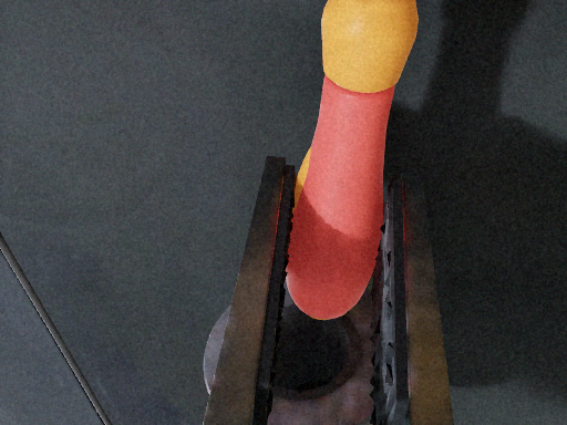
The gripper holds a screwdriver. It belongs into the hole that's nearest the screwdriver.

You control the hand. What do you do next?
Swing the screwdriver's rear end 13° left and 3° toward the camera, pivoting on its leading end. Move the screwdriver 6 mm left and 1 mm toward the camera. Then push it straight in.
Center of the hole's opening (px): (302, 348)
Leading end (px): (320, 311)
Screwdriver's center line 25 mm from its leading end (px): (333, 233)
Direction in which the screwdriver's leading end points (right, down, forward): [-0.08, 0.78, 0.62]
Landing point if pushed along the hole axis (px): (324, 339)
